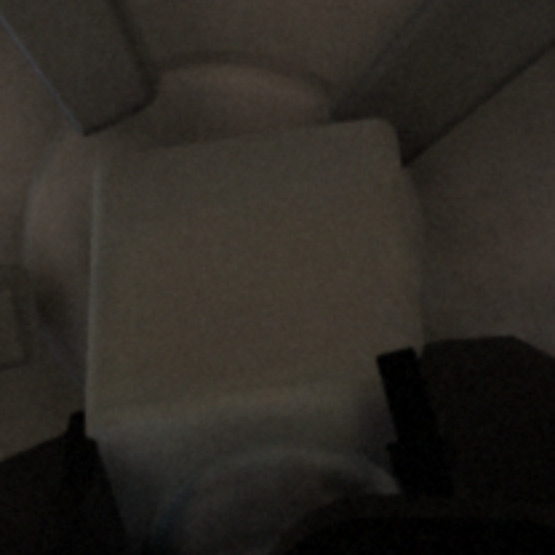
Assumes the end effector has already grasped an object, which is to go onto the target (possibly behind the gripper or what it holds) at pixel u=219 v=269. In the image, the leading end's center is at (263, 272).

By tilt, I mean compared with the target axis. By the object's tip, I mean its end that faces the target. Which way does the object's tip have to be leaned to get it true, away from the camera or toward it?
Away

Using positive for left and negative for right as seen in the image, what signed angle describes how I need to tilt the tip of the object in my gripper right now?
-2°

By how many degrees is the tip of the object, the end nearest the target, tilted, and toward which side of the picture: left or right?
2° to the left

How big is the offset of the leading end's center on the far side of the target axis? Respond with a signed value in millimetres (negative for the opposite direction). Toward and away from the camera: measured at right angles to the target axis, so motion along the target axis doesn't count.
-4.0

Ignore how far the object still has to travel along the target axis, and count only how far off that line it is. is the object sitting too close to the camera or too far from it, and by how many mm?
too close to the camera, 4.0 mm

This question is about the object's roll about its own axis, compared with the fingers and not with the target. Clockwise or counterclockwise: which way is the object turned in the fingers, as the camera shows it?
clockwise

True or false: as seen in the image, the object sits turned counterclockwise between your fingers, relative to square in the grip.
False
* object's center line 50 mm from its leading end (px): (275, 516)
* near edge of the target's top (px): (229, 123)
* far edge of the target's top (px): (210, 409)
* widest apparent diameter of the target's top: 298 px
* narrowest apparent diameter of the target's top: 280 px
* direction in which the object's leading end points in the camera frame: [0.01, -0.37, 0.93]
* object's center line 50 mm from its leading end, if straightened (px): (258, 444)
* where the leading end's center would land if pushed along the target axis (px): (264, 240)
